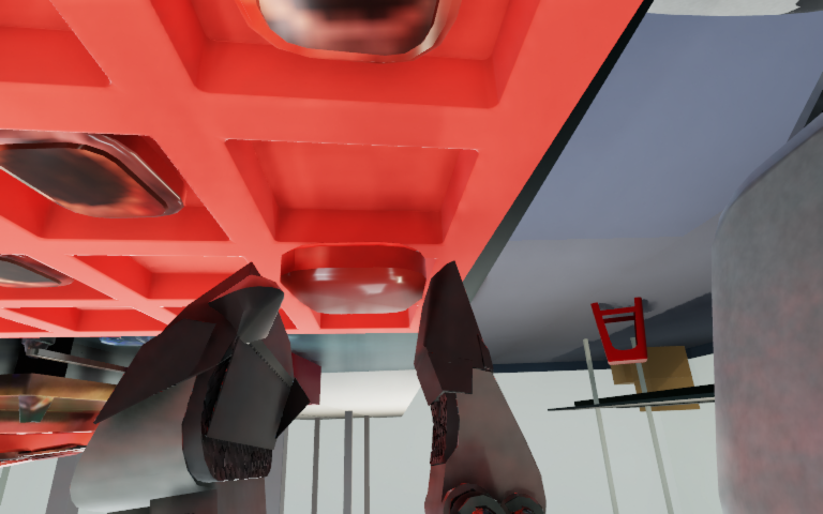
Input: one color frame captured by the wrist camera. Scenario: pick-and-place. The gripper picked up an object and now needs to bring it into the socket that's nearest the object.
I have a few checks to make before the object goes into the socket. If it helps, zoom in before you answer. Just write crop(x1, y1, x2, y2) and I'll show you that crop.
crop(120, 50, 560, 490)
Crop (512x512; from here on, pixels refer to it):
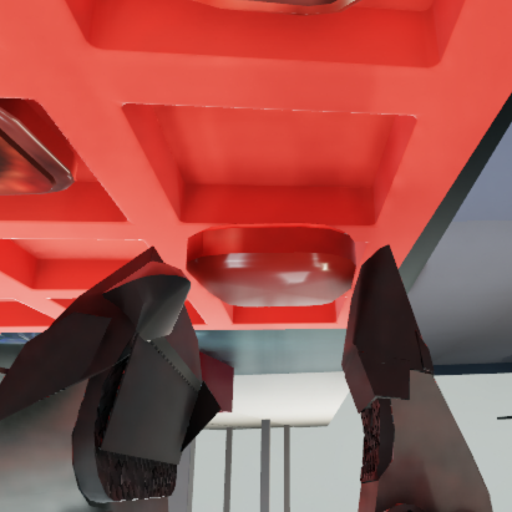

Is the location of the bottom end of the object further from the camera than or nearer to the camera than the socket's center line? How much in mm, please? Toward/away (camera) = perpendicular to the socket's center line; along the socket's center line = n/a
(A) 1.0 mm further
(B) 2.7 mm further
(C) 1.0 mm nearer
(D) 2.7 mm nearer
B

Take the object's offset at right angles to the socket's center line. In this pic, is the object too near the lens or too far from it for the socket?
Too far

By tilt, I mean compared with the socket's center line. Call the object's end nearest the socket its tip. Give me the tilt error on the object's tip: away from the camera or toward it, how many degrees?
Toward the camera, 3°

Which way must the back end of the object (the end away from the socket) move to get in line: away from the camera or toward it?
Toward it
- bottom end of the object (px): (276, 248)
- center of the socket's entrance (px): (277, 180)
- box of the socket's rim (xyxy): [118, 104, 424, 226]
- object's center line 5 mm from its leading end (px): (276, 270)
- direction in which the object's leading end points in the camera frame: [-0.03, -0.95, 0.31]
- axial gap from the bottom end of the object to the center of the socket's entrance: 15.0 mm
